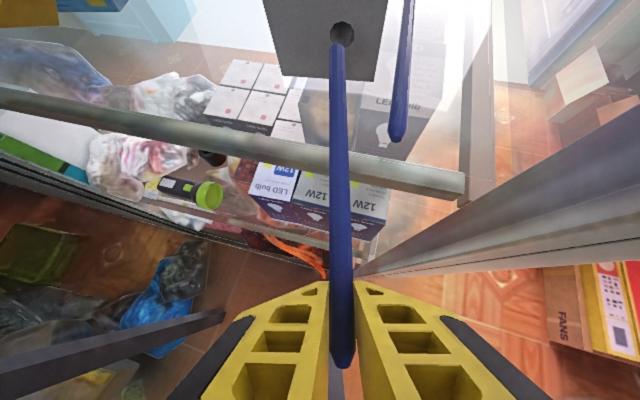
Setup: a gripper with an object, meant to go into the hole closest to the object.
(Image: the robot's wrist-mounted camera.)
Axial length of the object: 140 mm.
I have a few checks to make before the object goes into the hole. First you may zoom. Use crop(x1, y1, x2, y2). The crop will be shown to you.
crop(280, 0, 410, 130)
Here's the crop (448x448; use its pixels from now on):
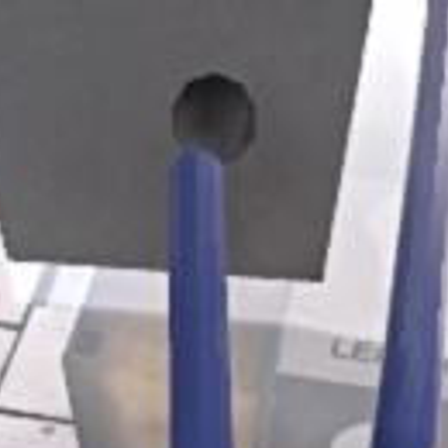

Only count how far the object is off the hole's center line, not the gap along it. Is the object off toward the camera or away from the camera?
toward the camera

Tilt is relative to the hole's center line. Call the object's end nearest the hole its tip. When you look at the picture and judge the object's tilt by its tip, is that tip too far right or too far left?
The tip is too far left.

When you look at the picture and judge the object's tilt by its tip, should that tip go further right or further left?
The tip should go further right.

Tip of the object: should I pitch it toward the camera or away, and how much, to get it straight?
Away, 9°

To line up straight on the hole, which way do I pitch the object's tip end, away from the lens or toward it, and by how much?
Away from the lens, 9°

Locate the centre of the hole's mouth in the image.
(213, 122)

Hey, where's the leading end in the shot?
(195, 174)

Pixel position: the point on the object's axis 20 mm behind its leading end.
(198, 299)

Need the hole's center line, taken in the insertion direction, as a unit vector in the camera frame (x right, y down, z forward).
[0.19, -0.92, 0.34]

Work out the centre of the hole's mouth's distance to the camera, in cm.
15.0 cm

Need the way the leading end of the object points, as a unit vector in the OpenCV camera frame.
[0.00, -0.99, 0.17]

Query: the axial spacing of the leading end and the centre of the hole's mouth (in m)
0.020

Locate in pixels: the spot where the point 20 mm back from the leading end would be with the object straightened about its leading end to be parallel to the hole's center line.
(172, 275)

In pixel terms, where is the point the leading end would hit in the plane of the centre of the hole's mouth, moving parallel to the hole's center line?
(216, 86)

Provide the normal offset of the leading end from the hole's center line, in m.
0.005
